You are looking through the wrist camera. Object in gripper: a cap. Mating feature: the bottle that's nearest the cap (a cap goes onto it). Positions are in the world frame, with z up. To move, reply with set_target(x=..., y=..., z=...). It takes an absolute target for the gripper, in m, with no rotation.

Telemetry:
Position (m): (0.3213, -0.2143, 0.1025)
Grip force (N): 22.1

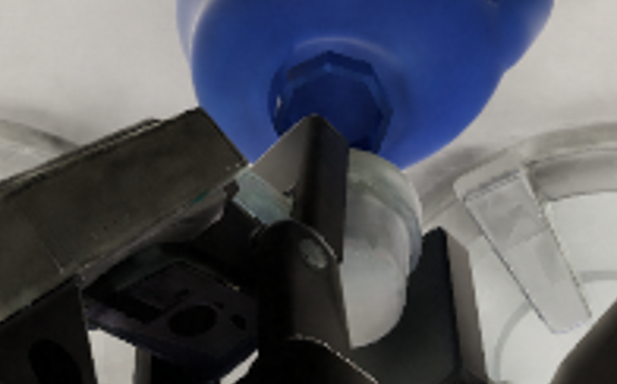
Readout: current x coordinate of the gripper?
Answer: 0.3213
